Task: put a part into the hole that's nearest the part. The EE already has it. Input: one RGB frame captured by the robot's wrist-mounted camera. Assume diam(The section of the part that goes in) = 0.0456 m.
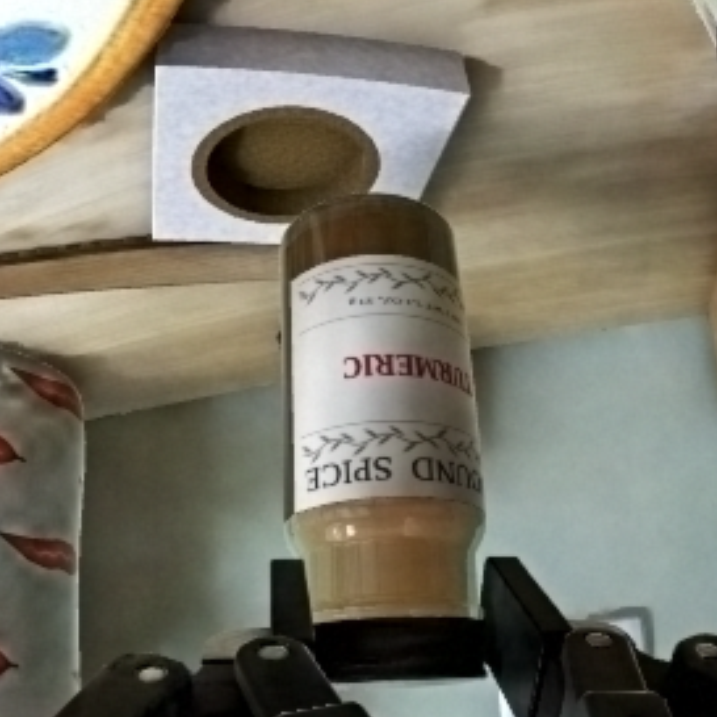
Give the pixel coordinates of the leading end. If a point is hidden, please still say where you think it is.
(367, 240)

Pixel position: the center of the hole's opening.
(285, 170)

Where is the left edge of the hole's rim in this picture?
(207, 177)

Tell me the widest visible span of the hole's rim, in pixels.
159 px

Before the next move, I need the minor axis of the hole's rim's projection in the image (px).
99 px

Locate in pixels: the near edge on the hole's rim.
(278, 117)

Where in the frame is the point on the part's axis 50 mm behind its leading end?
(379, 416)

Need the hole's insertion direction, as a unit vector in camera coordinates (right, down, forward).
[-0.04, -0.96, 0.26]

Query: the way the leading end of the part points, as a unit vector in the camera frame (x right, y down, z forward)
[-0.02, -0.97, 0.26]

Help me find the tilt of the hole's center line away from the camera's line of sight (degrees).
50.2°

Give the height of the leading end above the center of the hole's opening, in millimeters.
35.6 mm

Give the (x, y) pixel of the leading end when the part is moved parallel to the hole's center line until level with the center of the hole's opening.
(356, 140)

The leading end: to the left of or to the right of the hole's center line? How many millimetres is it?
Right, 21.0 mm

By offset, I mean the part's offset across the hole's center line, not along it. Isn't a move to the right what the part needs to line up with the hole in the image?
No

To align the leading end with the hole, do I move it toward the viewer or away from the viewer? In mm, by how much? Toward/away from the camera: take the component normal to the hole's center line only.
Away, 11.5 mm

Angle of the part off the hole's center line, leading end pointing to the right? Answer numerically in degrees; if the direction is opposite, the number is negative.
+1.3
